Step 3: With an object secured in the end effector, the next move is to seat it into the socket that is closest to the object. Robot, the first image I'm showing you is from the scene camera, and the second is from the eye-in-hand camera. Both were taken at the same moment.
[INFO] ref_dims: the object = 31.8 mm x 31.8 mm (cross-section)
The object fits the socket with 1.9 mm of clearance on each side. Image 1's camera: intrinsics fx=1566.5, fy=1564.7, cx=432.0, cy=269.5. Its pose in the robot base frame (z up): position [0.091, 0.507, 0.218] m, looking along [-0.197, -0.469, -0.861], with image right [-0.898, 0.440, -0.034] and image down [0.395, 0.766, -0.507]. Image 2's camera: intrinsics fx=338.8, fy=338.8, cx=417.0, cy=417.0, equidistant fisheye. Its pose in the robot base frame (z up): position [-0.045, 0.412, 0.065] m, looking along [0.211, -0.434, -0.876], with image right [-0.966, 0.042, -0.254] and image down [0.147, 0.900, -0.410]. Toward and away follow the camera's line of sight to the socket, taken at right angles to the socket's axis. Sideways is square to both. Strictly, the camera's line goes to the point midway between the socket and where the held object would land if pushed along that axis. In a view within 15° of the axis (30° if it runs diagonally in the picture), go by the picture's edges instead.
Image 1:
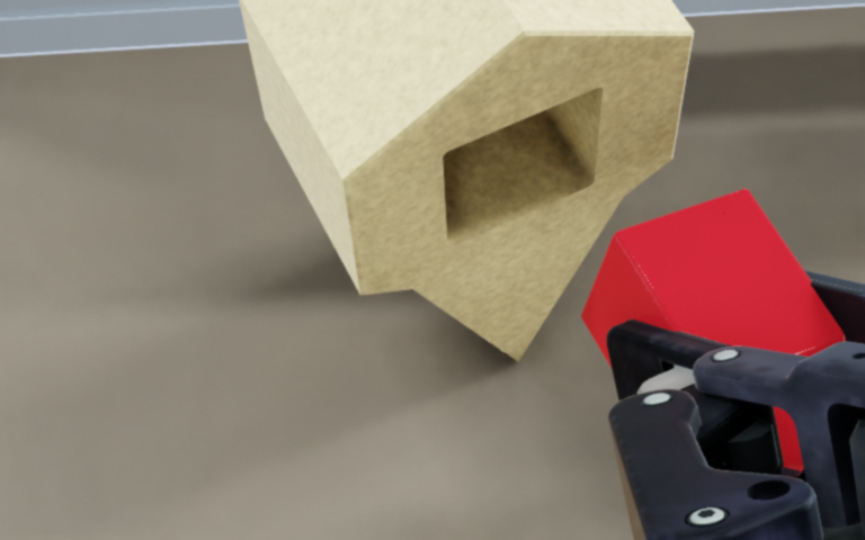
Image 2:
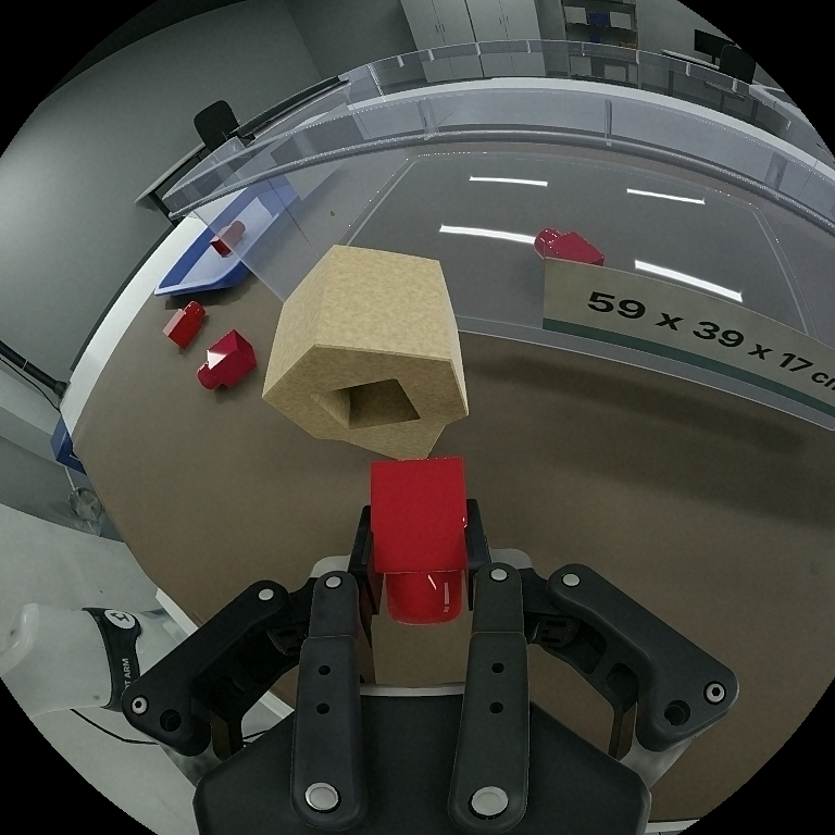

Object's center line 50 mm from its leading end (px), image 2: (424, 602)
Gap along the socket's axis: 26.7 mm
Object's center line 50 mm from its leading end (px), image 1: (792, 457)
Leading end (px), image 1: (662, 253)

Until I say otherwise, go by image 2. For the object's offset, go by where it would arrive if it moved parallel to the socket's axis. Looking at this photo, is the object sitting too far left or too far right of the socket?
It's sitting too far right.

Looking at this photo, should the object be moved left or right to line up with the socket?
It should be moved left.
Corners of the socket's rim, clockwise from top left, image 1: (442, 153), (603, 85), (593, 184), (447, 248)
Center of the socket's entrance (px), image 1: (522, 170)
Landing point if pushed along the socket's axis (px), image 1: (598, 158)
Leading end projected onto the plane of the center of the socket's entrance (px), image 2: (416, 409)
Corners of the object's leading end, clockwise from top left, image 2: (370, 461), (462, 456), (459, 478), (385, 482)

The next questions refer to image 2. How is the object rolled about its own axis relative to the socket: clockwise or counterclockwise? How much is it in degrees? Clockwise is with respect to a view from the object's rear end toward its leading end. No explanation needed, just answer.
Clockwise, 10 degrees
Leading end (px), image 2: (419, 471)

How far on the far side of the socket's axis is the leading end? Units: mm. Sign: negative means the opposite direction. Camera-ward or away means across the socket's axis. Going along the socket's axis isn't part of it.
1.8
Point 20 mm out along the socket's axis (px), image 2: (367, 453)
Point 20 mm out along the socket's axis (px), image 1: (569, 243)

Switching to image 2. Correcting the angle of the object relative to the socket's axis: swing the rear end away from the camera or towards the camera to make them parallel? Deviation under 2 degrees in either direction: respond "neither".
neither

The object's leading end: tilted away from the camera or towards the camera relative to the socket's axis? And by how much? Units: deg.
Towards, 1 degree
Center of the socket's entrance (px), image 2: (368, 407)
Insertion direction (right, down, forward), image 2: [-0.04, -0.90, 0.43]
